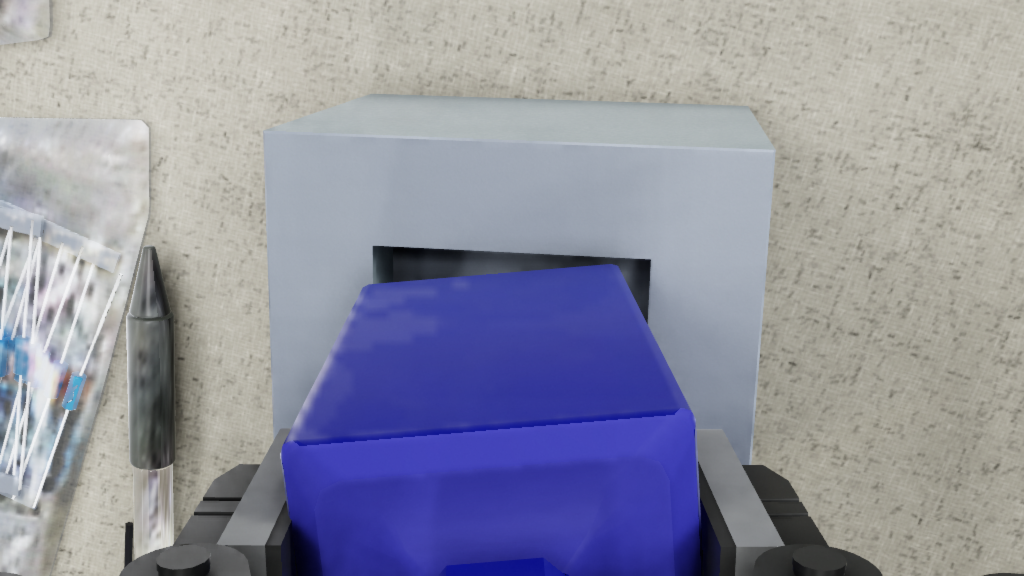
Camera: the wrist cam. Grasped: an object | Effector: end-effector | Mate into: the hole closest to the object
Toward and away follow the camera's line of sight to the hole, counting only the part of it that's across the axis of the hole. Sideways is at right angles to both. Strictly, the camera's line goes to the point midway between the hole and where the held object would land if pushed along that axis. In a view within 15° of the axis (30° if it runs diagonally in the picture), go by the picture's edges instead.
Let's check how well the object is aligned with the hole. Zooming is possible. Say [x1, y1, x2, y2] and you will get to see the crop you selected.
[210, 6, 780, 576]
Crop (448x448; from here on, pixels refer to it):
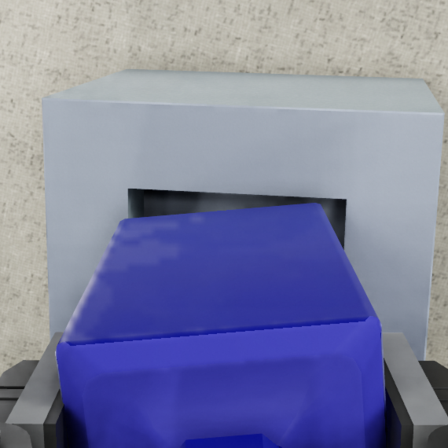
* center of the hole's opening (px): (233, 298)
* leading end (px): (228, 306)
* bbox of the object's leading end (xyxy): [118, 201, 334, 407]
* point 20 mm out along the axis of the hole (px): (220, 329)
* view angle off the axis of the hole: 21 degrees
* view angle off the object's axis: 18 degrees
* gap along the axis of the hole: 6.3 mm
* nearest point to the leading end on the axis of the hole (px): (229, 307)
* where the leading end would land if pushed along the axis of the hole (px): (232, 297)

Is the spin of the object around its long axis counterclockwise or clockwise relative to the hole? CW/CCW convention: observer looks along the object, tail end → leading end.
counterclockwise

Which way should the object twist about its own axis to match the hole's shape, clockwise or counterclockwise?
clockwise

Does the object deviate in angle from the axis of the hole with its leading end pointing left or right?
left

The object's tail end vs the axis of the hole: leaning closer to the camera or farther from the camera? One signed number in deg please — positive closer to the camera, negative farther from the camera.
4

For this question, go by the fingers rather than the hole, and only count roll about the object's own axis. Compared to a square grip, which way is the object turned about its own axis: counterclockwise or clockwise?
counterclockwise
